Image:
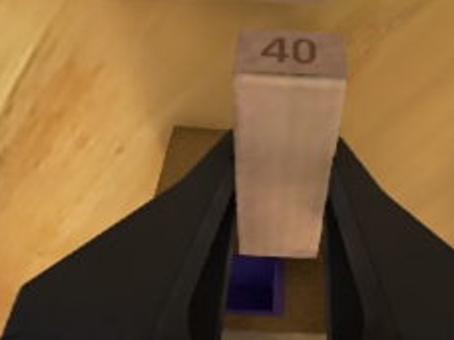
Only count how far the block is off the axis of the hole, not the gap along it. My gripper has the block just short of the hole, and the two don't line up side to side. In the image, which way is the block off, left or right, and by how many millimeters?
Right, 12.9 mm
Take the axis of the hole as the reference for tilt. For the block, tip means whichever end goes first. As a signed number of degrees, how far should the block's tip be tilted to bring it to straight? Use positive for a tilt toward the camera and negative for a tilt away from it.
+8°
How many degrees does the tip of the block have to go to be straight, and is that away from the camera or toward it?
8°, toward the camera
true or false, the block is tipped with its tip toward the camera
false
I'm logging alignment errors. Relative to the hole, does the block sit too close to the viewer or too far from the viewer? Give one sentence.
It sits too far from the viewer.
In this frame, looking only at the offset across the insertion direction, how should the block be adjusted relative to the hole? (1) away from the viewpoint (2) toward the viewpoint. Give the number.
2
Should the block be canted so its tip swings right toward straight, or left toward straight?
Left
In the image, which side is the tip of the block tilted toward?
Right
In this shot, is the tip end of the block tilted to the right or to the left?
It's tilted to the right.
